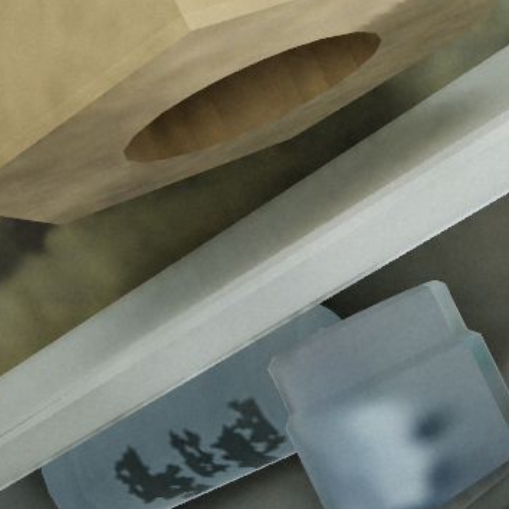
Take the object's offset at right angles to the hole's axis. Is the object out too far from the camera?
Yes
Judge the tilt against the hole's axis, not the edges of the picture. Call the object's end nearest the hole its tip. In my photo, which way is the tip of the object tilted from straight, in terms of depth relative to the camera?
Away from the camera
